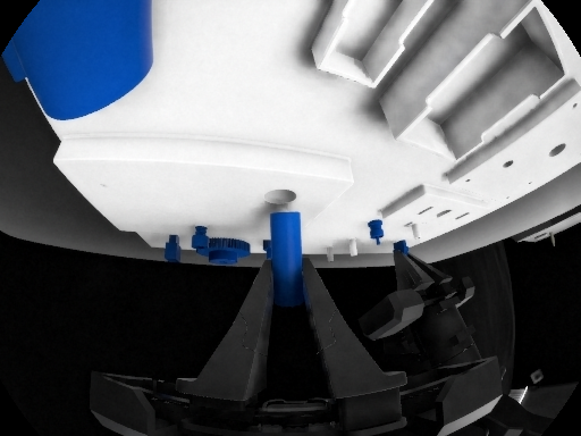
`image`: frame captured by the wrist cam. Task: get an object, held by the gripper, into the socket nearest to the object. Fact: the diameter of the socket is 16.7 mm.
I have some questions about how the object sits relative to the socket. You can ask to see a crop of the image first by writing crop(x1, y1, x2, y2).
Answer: crop(200, 150, 380, 330)
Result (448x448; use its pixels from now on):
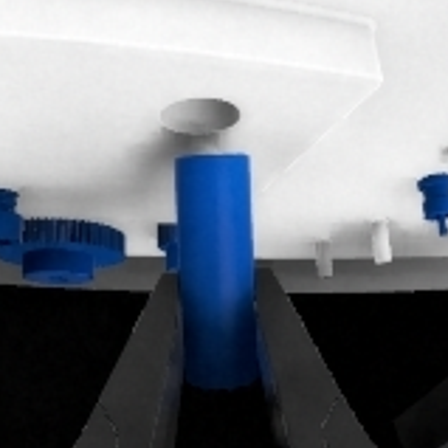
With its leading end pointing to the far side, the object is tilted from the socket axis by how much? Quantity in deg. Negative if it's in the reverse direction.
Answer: -21
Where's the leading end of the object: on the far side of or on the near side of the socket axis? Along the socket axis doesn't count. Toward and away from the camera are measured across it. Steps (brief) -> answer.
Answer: Leading end at [211, 155], socket at [199, 117]
Gap along the axis ≈ 6.9 mm
Pushed straight in, it lands at [210, 125]
Its miss has a component of 8.6 px to the far side
Scale that way ≈ 2.05 px/mm
Offset = 8.6 / 2.05 = 4.2 mm
So: far side
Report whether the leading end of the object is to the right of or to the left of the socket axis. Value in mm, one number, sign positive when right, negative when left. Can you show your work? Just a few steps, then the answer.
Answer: Leading end at [211, 155], socket at [199, 117]
Gap along the axis ≈ 6.9 mm
Pushed straight in, it lands at [210, 125]
Its miss has a component of 10.1 px right
Scale that way ≈ 4.71 px/mm
Offset = 10.1 / 4.71 = 2.1 mm
So: 2.1
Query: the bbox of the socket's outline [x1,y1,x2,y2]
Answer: [159, 98, 239, 134]
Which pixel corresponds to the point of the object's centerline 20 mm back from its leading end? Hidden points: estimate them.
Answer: [215, 249]
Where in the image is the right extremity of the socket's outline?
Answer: [240, 115]
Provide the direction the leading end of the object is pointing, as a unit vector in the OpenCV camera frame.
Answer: [-0.04, -1.00, 0.00]
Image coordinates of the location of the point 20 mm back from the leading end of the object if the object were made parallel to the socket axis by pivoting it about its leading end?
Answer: [216, 247]
